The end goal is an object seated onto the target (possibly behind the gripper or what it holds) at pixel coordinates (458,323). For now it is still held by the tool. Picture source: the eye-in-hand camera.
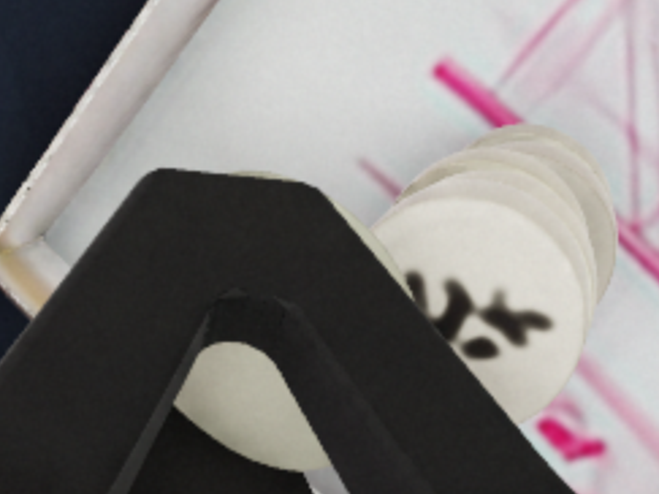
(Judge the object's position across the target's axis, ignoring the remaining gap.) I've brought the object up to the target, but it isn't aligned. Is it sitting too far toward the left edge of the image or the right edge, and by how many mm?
The left edge, 13.2 mm
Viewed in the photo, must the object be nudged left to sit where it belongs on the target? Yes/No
No
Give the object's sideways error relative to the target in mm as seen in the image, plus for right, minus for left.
-13.2 mm
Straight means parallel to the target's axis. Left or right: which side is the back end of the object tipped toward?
Left
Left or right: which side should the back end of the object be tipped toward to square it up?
Right
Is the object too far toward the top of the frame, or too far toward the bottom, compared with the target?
Too far toward the top
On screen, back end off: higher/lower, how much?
Lower, 20°
